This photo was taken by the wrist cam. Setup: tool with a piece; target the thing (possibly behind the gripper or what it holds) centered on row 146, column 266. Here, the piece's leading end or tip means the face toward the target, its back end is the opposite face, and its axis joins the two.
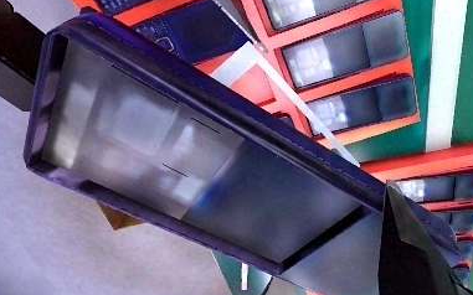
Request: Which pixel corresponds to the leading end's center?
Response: (262, 184)
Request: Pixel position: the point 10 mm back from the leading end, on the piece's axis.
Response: (257, 210)
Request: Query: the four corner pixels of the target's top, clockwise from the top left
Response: (154, 122), (248, 39), (363, 166), (278, 220)
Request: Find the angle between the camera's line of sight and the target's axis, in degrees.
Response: 36°
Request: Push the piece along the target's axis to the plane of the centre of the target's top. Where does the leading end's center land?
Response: (265, 146)
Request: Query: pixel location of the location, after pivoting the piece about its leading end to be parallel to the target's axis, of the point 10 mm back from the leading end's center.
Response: (260, 208)
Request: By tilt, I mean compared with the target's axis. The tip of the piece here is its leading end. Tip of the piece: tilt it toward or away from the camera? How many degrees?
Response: Away, 6°
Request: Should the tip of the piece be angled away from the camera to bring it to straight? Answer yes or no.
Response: yes
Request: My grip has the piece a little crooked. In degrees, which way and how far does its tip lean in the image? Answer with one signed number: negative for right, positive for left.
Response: -6°
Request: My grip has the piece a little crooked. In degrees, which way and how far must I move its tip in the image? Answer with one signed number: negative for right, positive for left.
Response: 6°
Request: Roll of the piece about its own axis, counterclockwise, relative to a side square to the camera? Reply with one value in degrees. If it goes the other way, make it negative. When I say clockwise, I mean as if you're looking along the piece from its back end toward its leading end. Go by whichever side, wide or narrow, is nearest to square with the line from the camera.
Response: -24
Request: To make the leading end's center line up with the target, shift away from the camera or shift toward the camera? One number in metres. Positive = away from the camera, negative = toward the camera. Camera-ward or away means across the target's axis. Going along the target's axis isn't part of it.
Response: -0.0002
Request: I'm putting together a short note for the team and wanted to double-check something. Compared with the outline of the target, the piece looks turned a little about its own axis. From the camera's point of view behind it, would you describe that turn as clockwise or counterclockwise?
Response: Counterclockwise
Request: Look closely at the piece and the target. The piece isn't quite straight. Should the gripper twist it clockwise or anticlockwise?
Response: clockwise
